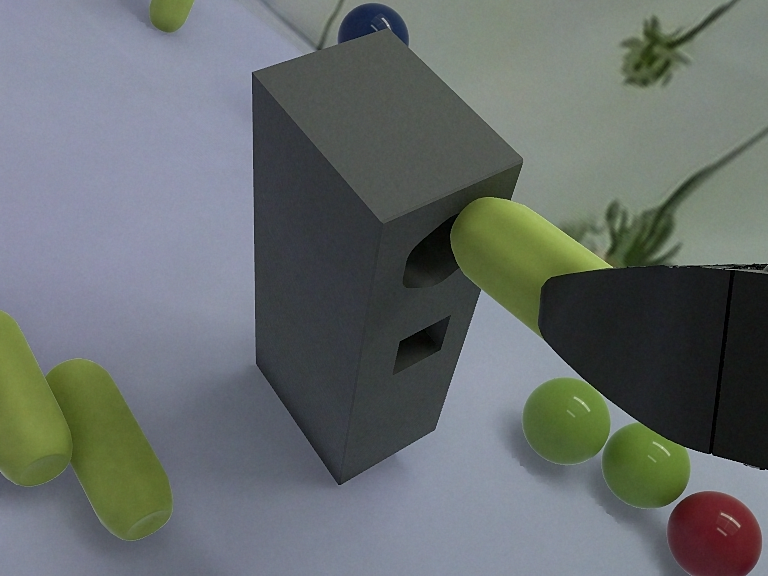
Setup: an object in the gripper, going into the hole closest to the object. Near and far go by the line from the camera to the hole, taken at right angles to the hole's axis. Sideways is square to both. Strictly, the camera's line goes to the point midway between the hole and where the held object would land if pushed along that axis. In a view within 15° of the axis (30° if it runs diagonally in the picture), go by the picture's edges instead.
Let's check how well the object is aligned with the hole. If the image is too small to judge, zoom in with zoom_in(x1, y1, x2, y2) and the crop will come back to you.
zoom_in(310, 70, 600, 360)
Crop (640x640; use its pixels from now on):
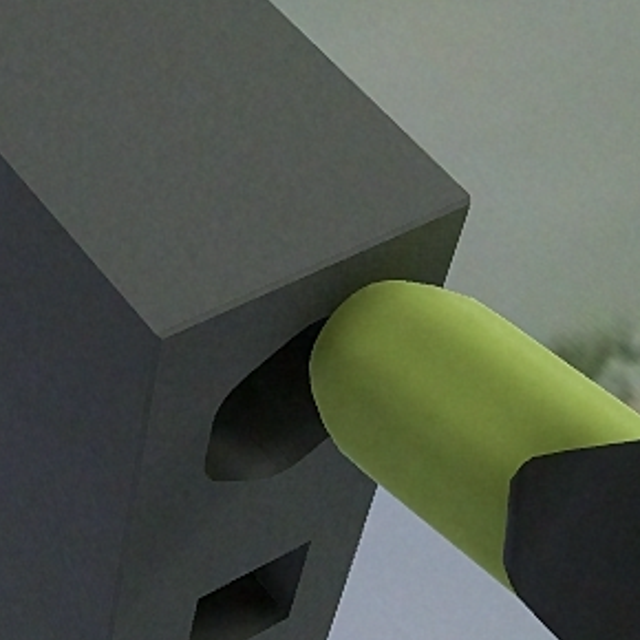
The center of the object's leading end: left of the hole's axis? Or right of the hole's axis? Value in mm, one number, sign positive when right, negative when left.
9
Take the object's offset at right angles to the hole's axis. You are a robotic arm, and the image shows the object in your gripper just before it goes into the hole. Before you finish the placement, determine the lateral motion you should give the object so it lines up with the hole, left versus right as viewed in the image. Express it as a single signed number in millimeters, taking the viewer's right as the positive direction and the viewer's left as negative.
-9 mm
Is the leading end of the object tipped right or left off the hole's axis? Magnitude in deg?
left, 8°
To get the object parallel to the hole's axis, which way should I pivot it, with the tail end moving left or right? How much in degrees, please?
left, 8°
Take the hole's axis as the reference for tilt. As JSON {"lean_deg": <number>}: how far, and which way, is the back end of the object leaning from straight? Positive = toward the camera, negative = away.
{"lean_deg": 4}
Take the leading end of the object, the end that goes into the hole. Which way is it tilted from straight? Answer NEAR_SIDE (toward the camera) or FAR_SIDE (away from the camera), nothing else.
FAR_SIDE
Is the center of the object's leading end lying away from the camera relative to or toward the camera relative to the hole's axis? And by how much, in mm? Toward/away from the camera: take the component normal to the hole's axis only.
toward, 5 mm
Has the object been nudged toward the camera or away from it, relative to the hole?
Toward it
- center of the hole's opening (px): [299, 399]
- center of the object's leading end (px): [354, 335]
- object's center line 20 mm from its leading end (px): [493, 441]
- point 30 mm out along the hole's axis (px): [479, 600]
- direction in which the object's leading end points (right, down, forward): [-0.63, -0.56, 0.53]
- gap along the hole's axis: 1 mm
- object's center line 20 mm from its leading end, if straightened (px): [477, 466]
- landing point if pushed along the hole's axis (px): [348, 329]
